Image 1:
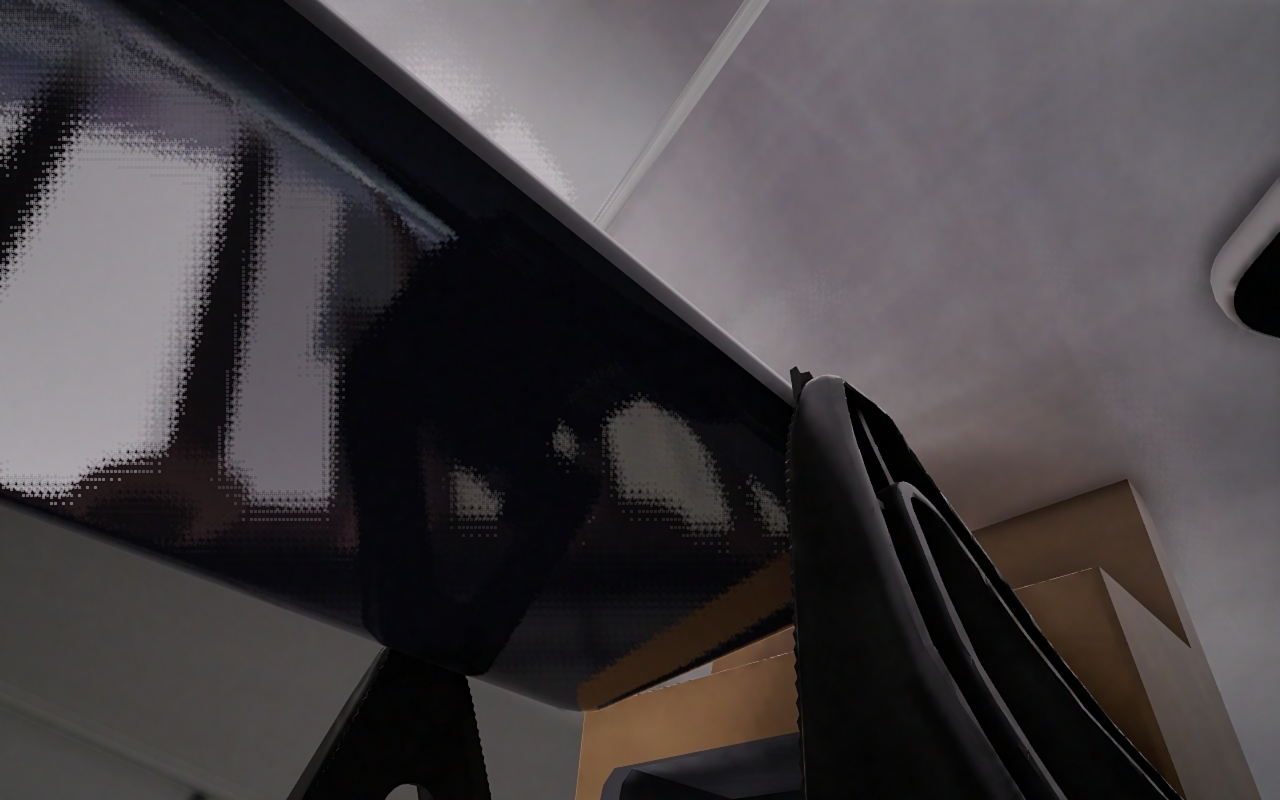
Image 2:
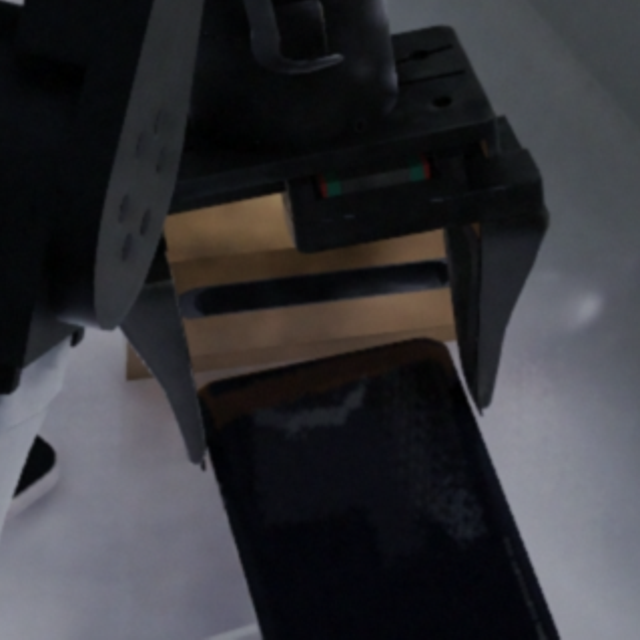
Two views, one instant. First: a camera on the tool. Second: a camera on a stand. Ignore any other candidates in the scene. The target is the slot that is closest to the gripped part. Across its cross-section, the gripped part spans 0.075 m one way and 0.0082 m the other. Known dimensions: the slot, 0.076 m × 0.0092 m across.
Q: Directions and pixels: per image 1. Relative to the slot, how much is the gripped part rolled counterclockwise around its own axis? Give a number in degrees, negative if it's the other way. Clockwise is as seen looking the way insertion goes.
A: 6
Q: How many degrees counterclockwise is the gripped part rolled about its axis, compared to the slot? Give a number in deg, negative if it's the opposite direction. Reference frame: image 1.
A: 6
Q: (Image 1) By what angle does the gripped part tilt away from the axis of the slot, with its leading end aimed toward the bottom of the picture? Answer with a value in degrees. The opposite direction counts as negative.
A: 1
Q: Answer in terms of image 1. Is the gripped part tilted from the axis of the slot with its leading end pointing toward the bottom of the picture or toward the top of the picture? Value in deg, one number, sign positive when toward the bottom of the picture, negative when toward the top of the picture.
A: 1
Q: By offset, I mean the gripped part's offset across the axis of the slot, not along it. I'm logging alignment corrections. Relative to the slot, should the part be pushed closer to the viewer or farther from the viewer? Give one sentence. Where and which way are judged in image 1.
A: It should be pushed closer to the viewer.
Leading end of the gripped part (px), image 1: (738, 635)
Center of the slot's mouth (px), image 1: (782, 771)
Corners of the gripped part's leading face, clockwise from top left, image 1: (592, 682), (933, 524), (948, 567), (591, 719)
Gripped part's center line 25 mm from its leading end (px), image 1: (619, 574)
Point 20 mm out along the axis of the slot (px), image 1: (694, 740)
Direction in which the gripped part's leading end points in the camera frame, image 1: [0.72, 0.49, 0.50]
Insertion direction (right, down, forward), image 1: [0.72, 0.48, 0.50]
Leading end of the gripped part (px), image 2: (316, 364)
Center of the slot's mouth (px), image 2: (323, 287)
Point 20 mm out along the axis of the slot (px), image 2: (337, 324)
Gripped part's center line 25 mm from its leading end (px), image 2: (333, 414)
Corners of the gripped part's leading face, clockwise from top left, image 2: (198, 379), (430, 331), (432, 349), (202, 398)
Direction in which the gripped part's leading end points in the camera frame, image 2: [-0.15, -0.53, 0.83]
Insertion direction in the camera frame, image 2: [-0.16, -0.52, 0.84]
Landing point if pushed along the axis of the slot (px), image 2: (305, 333)
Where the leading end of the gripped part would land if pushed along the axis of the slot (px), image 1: (804, 667)
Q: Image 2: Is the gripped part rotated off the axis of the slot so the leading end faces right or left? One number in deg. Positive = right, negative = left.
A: 1
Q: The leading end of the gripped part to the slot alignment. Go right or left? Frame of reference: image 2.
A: Right
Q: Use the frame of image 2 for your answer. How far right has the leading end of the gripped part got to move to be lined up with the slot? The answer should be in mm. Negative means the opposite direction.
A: 10
